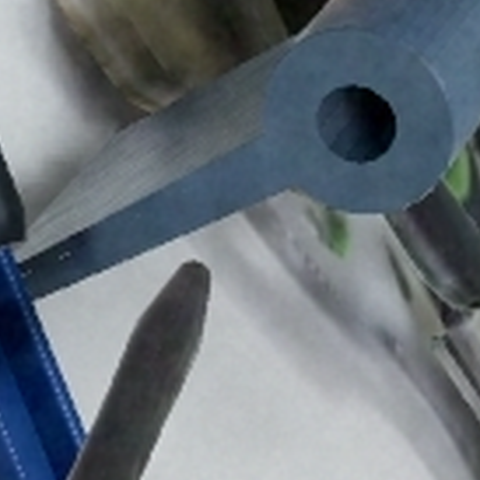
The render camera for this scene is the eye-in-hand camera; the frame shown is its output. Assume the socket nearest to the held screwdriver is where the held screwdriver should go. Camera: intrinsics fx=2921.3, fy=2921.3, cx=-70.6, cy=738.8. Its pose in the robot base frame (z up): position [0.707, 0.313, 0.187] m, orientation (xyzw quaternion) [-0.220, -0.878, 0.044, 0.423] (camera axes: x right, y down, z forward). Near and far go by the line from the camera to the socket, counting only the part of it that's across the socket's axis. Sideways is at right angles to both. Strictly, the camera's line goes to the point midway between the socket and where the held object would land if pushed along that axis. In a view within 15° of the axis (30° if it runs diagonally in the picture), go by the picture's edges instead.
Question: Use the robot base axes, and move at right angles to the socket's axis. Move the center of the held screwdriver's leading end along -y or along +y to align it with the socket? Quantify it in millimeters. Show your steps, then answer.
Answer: Move right ≈ 3.3 mm, along [-0.23, 0.89, 0.39]
Move farther from the camera ≈ -11.4 mm, along [-0.10, 0.38, -0.92]
y: 3.3 × 0.89 + -11.4 × 0.38 = -1.4 mm
=> 1.4 mm -y
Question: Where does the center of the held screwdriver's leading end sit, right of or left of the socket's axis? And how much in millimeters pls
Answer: 3.3 mm left
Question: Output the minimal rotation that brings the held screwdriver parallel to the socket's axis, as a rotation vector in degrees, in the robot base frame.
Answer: [-2, 6, -5]
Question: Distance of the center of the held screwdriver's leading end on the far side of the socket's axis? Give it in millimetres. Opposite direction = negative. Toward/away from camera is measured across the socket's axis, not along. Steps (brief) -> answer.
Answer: Leading end at [195, 274], socket at [356, 124]
Gap along the axis ≈ 20.6 mm
Pushed straight in, it lands at [268, 182]
Its miss has a component of 100.8 px farther from the camera
Scale that way ≈ 8.81 px/mm
Offset = 100.8 / 8.81 = 11.4 mm
=> 11.4
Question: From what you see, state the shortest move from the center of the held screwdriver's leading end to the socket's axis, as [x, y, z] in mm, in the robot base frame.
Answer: [0.4, -1.4, 11.8]
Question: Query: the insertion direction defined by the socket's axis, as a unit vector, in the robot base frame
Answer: [-0.97, -0.25, 0.00]
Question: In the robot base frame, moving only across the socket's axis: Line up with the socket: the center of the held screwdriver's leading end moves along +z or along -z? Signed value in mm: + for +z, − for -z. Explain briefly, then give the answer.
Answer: Move right ≈ 3.3 mm, along [-0.23, 0.89, 0.39]
Move farther from the camera ≈ -11.4 mm, along [-0.10, 0.38, -0.92]
z: 3.3 × 0.39 + -11.4 × -0.92 = 11.8 mm
=> 11.8
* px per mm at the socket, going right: 10.2
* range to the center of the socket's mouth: 29.7 cm
